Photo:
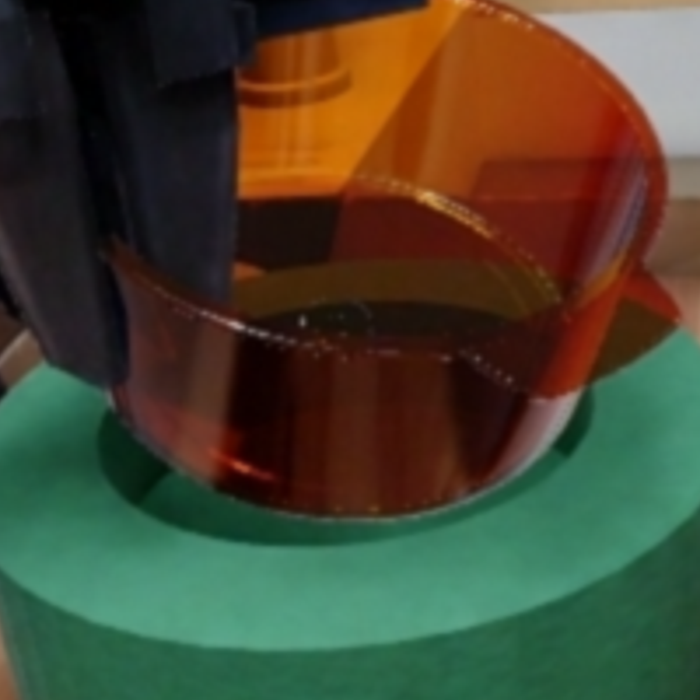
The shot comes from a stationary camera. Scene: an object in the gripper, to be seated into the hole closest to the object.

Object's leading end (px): (336, 332)
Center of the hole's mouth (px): (343, 404)
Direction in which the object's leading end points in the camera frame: [-0.09, 0.65, 0.76]
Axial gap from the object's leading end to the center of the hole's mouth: 14.6 mm
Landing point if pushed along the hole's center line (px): (345, 412)

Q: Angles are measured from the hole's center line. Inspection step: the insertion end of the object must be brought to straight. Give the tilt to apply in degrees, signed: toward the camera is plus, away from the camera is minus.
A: 20°

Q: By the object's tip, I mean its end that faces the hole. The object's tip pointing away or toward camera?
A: away

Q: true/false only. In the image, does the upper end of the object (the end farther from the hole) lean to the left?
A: false

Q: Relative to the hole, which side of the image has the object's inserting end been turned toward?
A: Left

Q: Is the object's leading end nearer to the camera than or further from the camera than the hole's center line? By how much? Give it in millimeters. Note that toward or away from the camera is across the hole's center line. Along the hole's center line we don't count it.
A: Nearer, 2.8 mm

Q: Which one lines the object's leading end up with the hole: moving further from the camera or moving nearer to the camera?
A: Further
